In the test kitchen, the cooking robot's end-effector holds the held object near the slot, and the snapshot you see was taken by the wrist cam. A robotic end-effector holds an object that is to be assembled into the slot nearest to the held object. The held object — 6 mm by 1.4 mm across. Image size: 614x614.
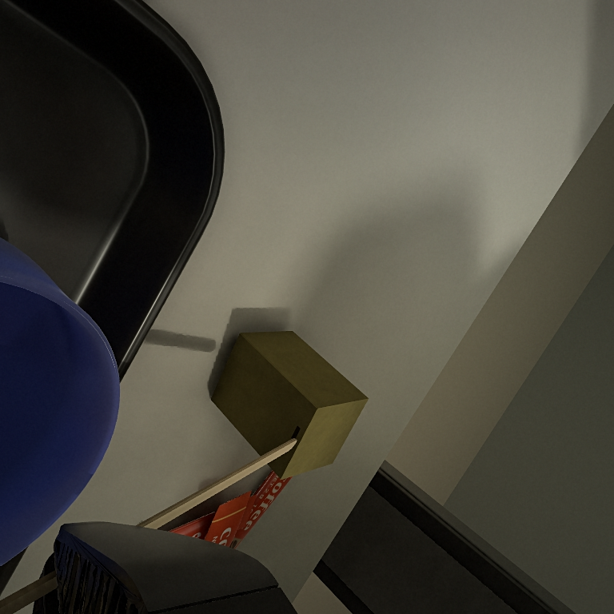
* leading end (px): [293, 442]
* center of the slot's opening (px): [295, 433]
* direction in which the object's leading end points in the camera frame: [0.40, -0.02, 0.92]
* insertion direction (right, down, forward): [0.65, 0.01, 0.76]
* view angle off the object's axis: 29°
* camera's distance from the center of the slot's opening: 24.2 cm
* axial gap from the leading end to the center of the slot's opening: 0.22 cm
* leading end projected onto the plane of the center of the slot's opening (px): [297, 442]

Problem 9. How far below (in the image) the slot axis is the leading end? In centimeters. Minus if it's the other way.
0.36

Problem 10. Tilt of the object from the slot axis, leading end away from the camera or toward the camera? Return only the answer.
away

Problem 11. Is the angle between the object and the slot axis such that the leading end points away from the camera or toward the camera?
away

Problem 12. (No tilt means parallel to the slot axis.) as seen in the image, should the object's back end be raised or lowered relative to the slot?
it should be raised.

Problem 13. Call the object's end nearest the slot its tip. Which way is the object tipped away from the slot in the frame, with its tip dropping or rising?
rising

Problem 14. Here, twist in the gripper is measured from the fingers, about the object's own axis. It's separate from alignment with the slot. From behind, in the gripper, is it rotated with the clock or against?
with
